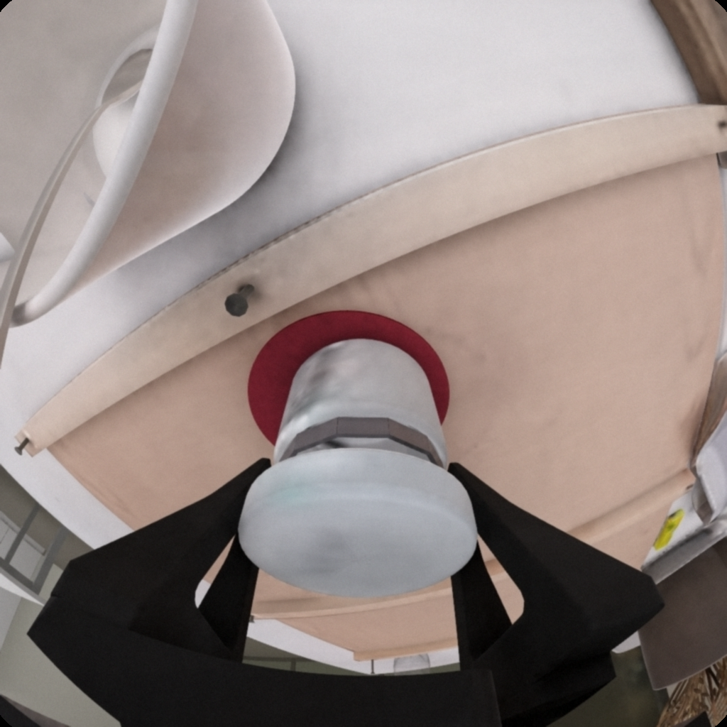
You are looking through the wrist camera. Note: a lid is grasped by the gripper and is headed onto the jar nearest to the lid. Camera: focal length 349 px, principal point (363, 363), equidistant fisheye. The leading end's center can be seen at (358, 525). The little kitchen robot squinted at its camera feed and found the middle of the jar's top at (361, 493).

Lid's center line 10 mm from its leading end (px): (357, 557)
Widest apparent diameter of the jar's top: 169 px
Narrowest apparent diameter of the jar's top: 102 px
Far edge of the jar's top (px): (360, 535)
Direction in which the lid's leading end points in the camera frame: [0.01, -0.52, 0.85]
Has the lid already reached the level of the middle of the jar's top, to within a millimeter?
No
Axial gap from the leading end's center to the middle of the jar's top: 17.2 mm
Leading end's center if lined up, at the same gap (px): (361, 539)
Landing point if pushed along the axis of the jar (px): (358, 477)
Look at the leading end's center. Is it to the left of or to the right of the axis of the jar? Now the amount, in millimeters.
0.9 mm left
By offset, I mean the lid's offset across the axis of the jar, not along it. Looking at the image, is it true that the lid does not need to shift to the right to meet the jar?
No
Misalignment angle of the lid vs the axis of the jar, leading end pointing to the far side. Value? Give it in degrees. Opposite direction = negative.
0
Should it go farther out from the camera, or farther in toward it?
Farther out from the camera, 8.2 mm.
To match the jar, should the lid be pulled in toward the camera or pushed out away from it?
Pushed out
